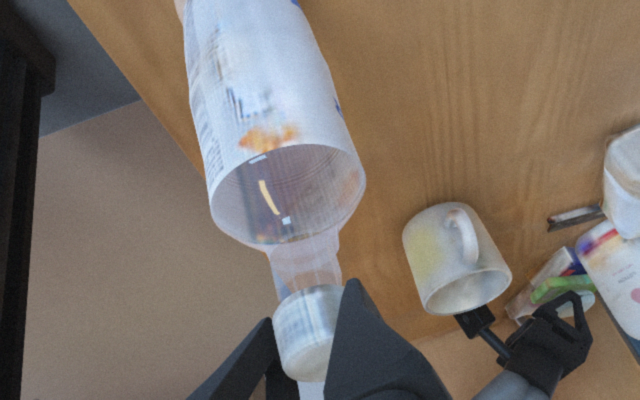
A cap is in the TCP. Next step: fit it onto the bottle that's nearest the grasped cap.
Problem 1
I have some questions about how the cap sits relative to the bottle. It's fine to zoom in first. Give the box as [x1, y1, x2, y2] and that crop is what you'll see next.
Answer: [210, 230, 360, 380]
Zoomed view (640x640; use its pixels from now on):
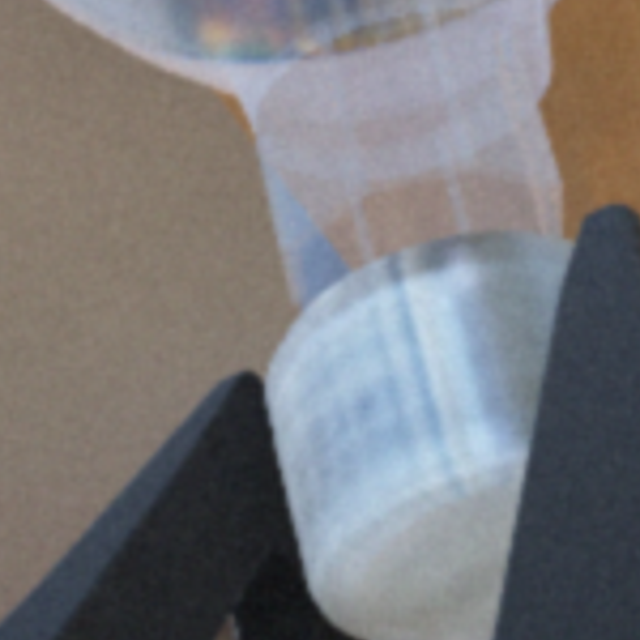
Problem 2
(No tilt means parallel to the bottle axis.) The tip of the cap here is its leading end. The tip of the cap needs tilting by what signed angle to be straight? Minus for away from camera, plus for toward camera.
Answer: +6.8°
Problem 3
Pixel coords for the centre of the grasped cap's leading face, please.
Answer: (450, 333)
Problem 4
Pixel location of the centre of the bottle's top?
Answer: (425, 244)
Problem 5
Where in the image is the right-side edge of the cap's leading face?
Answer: (621, 286)
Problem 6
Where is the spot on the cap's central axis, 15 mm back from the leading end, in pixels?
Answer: (496, 506)
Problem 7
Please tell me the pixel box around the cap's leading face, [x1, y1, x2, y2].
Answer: [275, 224, 620, 432]
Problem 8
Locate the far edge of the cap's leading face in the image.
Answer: (473, 421)
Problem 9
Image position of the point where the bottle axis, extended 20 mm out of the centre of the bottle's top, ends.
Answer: (487, 478)
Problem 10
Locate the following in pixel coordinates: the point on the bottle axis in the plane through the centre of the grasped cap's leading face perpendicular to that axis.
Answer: (450, 342)
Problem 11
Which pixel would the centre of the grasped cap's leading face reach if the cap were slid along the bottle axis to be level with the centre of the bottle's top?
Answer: (424, 234)
